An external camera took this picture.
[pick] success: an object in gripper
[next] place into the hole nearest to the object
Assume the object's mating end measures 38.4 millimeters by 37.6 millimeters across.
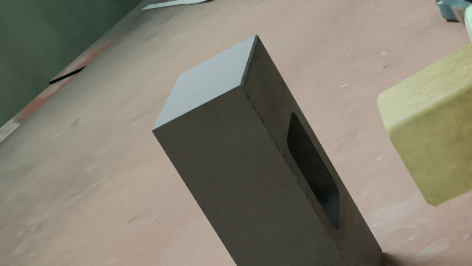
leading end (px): x=401, y=152
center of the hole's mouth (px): x=314, y=169
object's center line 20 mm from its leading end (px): x=449, y=127
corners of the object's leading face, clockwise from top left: x=372, y=95, x=416, y=169, x=430, y=212, x=384, y=132
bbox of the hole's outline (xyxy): [285, 107, 339, 236]
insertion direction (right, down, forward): [-0.86, 0.43, 0.27]
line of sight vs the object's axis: 85°
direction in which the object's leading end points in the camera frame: [-0.86, 0.46, 0.22]
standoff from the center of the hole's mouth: 30 mm
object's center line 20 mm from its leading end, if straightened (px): x=450, y=129
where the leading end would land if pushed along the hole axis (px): x=330, y=185
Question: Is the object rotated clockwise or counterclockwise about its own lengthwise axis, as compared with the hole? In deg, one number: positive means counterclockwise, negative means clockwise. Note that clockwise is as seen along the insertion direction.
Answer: +4
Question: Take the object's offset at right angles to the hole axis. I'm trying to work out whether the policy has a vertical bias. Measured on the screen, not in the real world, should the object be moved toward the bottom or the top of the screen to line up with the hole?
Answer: Top
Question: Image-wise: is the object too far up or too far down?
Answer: Too far down
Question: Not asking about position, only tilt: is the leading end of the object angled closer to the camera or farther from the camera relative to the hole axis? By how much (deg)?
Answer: closer, 3°
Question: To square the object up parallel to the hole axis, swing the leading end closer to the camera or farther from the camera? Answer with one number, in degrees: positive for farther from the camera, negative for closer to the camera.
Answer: +3
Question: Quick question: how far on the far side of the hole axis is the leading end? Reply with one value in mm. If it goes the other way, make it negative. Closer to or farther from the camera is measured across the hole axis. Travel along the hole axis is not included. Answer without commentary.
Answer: +12
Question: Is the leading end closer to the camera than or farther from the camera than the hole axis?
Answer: farther
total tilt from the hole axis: 4°
